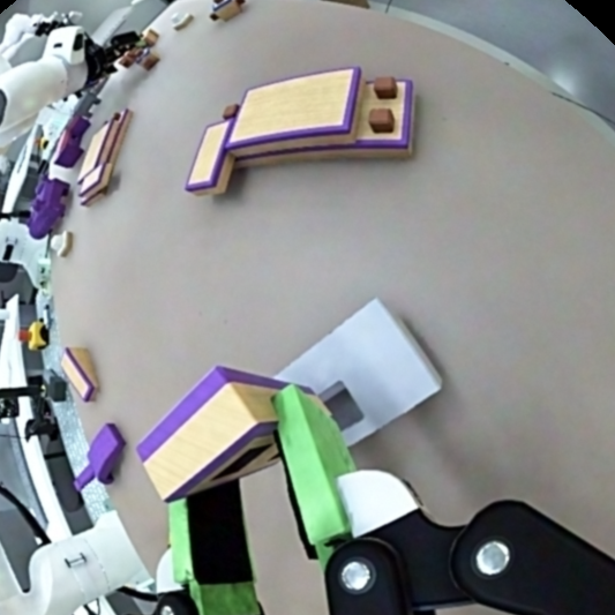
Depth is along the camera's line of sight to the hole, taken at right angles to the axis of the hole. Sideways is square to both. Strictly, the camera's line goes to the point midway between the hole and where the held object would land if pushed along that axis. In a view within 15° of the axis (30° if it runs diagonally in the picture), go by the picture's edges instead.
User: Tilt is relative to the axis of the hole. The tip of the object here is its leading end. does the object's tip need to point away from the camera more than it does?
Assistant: no
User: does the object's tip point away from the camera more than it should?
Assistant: yes
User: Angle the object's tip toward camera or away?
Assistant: toward
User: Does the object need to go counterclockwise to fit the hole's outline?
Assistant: No
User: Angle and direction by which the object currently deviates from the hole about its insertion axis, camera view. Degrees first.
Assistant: 7.8° counterclockwise
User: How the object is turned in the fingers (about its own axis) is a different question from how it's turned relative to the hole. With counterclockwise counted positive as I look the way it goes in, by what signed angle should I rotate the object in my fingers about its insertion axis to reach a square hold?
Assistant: -9.0°
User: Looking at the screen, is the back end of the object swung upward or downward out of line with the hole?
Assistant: upward
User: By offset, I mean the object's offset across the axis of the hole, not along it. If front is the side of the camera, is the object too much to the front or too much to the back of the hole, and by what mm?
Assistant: Too much to the back, 6.6 mm.
